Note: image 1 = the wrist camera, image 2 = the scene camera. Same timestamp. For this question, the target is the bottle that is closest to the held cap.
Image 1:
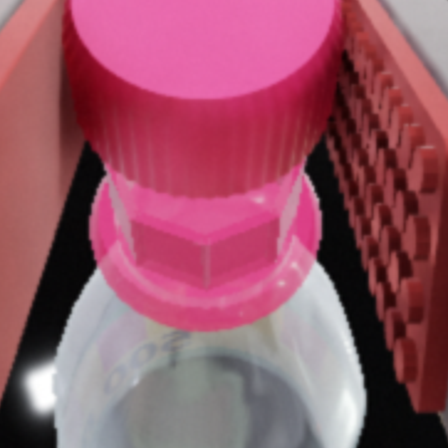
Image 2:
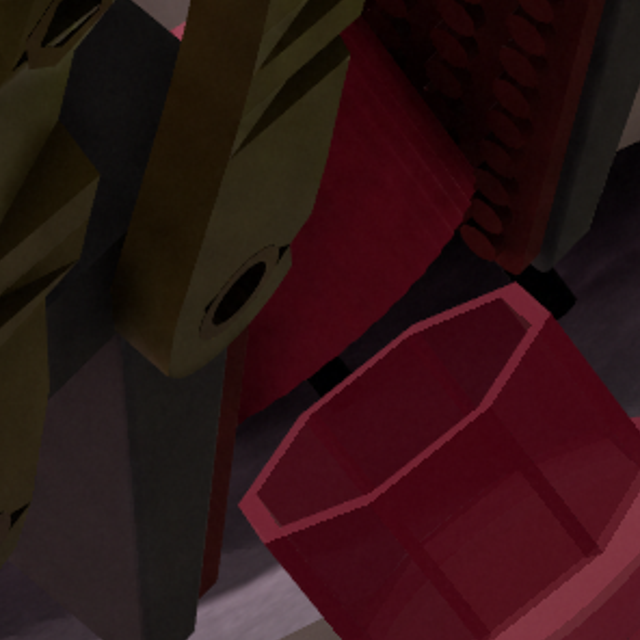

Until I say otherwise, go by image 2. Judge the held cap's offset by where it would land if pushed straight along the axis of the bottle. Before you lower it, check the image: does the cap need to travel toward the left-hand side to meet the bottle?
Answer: No
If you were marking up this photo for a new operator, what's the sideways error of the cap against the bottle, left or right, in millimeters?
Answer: Left, 1.5 mm
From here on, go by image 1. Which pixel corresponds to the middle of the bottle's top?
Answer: (205, 154)
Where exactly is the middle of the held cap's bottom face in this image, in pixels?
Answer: (203, 87)
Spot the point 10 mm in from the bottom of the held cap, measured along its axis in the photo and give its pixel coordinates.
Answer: (203, 32)
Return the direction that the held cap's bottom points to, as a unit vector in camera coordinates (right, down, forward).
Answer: [-0.03, 0.57, 0.82]
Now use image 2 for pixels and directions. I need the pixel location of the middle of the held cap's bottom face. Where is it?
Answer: (283, 310)
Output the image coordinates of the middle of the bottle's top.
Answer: (391, 410)
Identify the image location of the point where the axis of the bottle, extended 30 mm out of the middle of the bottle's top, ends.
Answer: (106, 46)
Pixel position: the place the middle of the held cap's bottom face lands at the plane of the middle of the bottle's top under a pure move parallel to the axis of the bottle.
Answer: (363, 412)
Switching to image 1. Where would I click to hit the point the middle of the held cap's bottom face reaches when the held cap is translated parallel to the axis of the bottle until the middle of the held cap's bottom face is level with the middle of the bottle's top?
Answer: (204, 130)
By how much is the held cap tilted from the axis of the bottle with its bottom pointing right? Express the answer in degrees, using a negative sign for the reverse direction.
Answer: 0
